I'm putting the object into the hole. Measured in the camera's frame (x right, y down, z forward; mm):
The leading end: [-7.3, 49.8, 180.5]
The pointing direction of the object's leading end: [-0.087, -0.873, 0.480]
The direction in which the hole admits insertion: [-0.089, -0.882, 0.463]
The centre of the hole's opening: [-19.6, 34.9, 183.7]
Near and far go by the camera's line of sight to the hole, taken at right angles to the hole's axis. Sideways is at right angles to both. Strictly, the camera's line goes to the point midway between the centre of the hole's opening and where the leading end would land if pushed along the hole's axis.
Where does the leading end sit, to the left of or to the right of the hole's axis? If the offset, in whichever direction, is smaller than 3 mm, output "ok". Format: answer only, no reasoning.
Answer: Right
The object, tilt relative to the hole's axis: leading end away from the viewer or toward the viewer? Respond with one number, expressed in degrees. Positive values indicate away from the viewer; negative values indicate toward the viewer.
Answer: 1
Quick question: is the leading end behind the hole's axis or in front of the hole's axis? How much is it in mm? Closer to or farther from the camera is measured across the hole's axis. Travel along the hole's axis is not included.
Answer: Behind, 3.5 mm
